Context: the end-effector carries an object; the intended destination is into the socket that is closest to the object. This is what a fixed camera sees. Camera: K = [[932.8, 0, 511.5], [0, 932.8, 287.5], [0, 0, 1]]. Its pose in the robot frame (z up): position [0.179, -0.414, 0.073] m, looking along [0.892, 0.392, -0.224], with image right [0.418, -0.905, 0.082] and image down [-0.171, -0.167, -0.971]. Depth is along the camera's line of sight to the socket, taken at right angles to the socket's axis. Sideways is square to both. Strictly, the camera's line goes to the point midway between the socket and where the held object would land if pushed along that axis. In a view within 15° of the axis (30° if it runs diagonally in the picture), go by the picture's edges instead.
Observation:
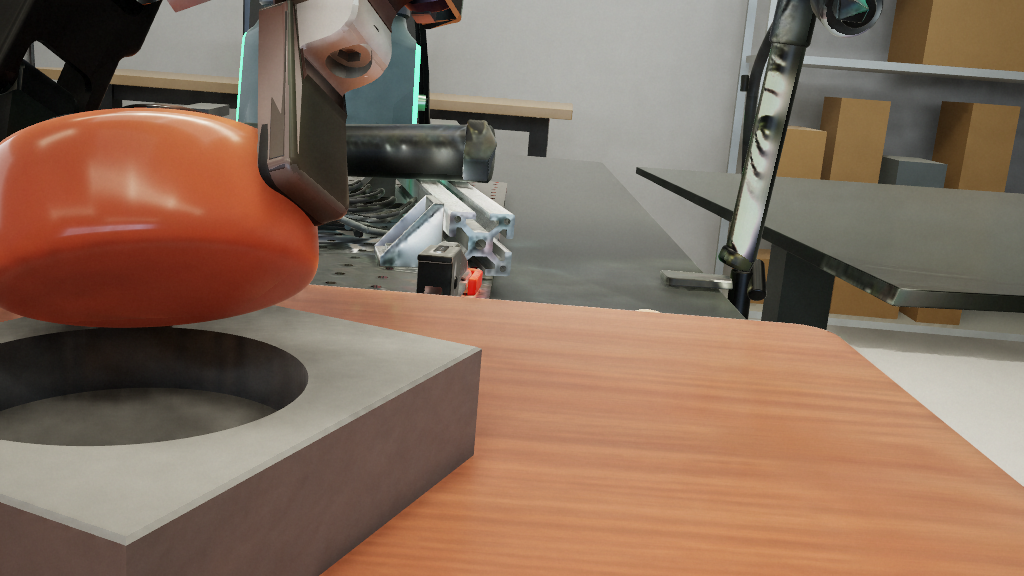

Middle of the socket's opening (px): (127, 375)
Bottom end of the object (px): (158, 290)
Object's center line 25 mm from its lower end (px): (151, 165)
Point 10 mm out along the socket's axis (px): (127, 323)
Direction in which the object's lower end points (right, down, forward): [0.15, 0.96, -0.25]
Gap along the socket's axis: 15 mm
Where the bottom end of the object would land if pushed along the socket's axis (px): (158, 369)
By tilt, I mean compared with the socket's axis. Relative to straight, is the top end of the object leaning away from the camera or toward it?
It leans 31 degrees away from the camera.
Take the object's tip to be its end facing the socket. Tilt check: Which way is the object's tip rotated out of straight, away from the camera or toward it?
The tip is rotated 31° toward the camera.
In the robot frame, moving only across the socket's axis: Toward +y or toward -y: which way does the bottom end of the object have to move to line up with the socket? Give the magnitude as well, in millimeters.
+y, 1 mm
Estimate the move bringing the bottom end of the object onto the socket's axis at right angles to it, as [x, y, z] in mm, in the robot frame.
[-6.1, 1.4, 0.0]
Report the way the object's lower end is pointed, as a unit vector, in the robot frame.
[-0.32, -0.39, -0.86]
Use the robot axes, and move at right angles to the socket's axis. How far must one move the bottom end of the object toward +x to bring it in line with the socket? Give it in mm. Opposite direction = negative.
-6
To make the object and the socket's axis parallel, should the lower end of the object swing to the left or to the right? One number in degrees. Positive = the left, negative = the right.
2
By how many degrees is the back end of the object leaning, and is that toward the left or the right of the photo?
2°, toward the left.
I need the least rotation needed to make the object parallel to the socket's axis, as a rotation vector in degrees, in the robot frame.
[24, -20, 0]
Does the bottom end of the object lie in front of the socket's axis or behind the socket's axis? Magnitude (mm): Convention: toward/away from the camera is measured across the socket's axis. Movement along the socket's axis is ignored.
Behind, 3 mm
